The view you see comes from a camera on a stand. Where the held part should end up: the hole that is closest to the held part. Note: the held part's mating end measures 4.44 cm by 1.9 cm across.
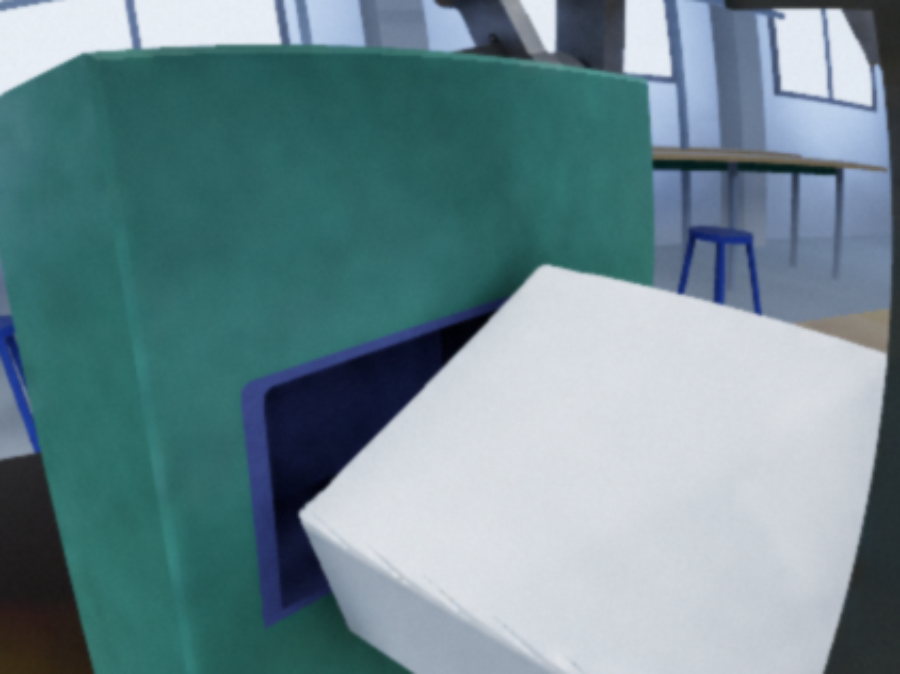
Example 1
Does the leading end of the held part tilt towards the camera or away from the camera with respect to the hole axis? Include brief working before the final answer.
Leading end at (452, 433)
30 mm back along its center line: (704, 535)
If it were straight, that would be at (706, 520)
The difference has a component of 3.9 px away from the camera
At about 2.51 px/mm, that's 3.9 / 2.51 = 1.6 mm
Its rear end leans asin(1.6 / 30) = 3° that way, so its leading end points towards the camera
Final answer: towards
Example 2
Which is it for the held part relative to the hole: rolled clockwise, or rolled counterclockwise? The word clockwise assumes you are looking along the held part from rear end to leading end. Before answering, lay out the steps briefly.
Across its leading end, its midline runs from (321, 574) to (547, 322)
Matched to the hole, that would run from (307, 507) to (549, 381)
So it's rolled about 22° counterclockwise
Final answer: counterclockwise
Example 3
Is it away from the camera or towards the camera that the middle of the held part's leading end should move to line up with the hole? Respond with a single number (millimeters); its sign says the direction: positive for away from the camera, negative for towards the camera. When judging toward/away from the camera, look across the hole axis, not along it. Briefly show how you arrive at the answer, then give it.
Leading end at (452, 433), hole at (439, 430)
Gap along the axis ≈ 2.2 mm
Pushed straight in, it lands at (437, 428)
Its miss has a component of 3.2 px towards the camera
Scale that way ≈ 5.16 px/mm
Offset = 3.2 / 5.16 = 0.6 mm
Final answer: 0.6
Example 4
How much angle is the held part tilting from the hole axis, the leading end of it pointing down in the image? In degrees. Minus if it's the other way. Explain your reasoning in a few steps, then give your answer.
Leading end at (452, 433)
30 mm back along its center line: (704, 535)
If it were straight, that would be at (706, 520)
The difference has a component of 14.8 px down in the image
At about 11.43 px/mm, that's 14.8 / 11.43 = 1.3 mm
Its rear end leans asin(1.3 / 30) = 2° that way, so its leading end points up in the image
Final answer: -2
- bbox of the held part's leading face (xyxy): [291, 256, 555, 626]
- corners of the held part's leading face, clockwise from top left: (537, 256), (555, 381), (344, 626), (291, 510)
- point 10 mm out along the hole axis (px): (513, 454)
